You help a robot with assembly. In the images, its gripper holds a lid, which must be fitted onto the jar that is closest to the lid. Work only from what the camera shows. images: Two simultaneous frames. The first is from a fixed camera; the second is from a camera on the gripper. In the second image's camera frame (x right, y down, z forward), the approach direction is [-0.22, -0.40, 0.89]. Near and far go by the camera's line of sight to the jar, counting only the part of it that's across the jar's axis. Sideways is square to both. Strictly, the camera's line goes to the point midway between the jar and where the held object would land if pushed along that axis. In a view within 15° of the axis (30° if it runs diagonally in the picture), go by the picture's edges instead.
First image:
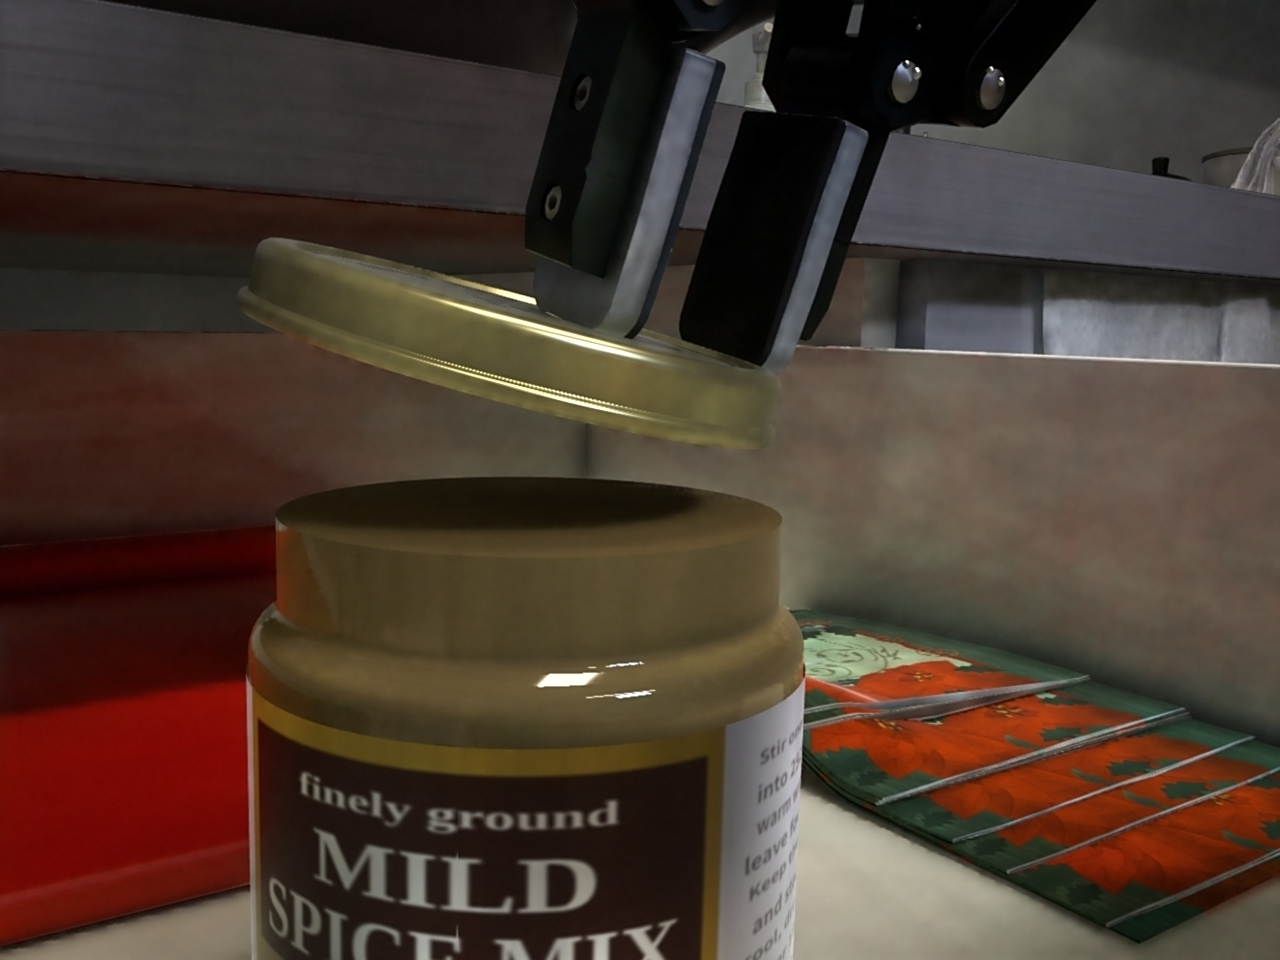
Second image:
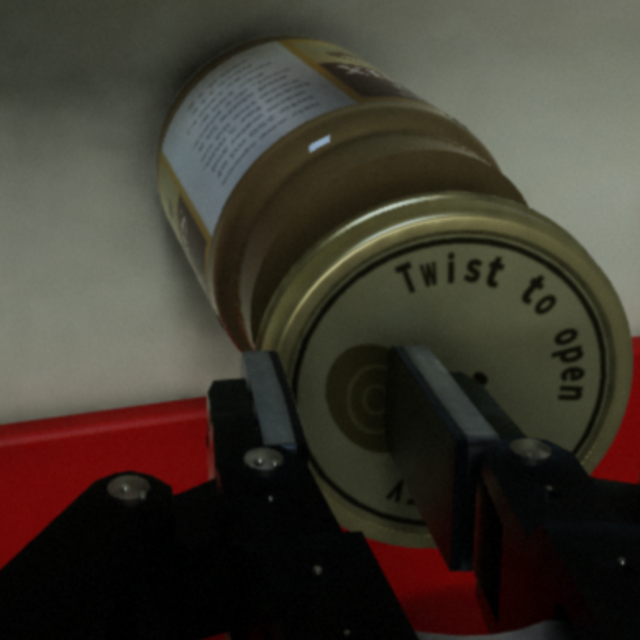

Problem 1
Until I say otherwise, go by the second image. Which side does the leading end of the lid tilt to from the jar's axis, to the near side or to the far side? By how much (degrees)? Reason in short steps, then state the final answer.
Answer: Leading end at (434, 368)
10 mm back along its center line: (452, 392)
If it were straight, that would be at (460, 398)
The difference has a component of 9.2 px to the near side
At about 3.86 px/mm, that's 9.2 / 3.86 = 2.4 mm
Its rear end leans asin(2.4 / 10) = 14° that way, so its leading end points to the far side
Final answer: 14° to the far side
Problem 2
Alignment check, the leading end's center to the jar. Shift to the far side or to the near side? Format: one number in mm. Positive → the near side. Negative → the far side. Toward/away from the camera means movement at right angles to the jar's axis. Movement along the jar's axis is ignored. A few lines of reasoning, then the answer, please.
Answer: The second image: leading end at (434, 368), jar at (398, 294)
The first image: leading end at (513, 371), jar at (533, 508)
Let g be the gap along the axis, d the offset away from the second image's camera, and s the offset to the right in the second image
s ≈ -4.3 mm
In the second image it looks 15.4 mm out along the axis: 0.65 g + 0.76 d + 0.01 s = 15.4
In the first image it looks 18.7 mm out along the axis: 0.99 g + 0.05 d - 0.15 s = 18.7
Solving: g = 18.0 mm, d = 4.9 mm
Final answer: 4.9
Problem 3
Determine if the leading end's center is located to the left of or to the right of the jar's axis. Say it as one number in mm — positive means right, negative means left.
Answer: -4.3
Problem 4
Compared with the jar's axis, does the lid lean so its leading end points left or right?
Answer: right
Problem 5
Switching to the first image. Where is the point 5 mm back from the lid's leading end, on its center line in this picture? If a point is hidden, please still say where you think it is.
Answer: (522, 335)
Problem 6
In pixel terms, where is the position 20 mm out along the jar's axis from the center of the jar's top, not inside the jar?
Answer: (535, 358)
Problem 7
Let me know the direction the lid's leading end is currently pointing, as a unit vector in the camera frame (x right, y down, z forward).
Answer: [-0.26, 0.95, 0.16]
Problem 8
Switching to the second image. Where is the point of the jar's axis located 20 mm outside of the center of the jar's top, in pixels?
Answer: (444, 346)
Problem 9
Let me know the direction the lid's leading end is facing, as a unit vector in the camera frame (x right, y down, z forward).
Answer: [-0.04, -0.25, 0.97]
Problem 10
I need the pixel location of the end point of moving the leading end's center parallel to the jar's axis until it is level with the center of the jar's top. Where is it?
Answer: (394, 319)
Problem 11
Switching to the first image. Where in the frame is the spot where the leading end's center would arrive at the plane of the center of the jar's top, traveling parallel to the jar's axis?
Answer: (511, 502)
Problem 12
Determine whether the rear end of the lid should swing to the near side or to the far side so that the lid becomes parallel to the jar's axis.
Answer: far side
